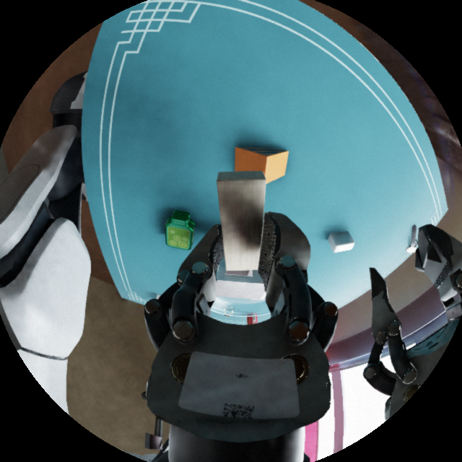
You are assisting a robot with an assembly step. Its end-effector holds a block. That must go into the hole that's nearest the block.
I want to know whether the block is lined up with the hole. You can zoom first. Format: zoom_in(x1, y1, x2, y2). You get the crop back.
zoom_in(130, 140, 330, 340)
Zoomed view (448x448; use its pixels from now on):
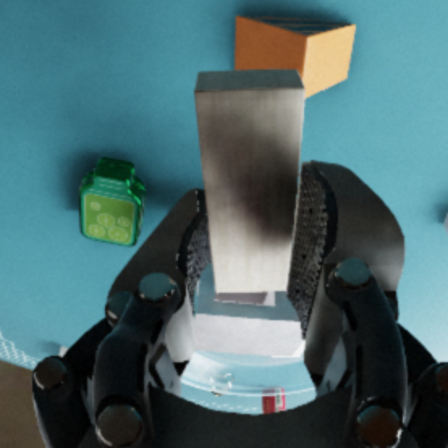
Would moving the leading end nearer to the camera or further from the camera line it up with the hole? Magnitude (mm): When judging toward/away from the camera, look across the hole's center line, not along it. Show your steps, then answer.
Leading end at (250, 278), hole at (245, 290)
Gap along the axis ≈ 25.9 mm
Pushed straight in, it lands at (239, 308)
Its miss has a component of 18.8 px nearer to the camera
Scale that way ≈ 1.67 px/mm
Offset = 18.8 / 1.67 = 11.3 mm
=> further, 11.3 mm
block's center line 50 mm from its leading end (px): (250, 189)
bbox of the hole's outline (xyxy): [214, 274, 275, 306]
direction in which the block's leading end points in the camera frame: [0.05, 0.75, 0.66]
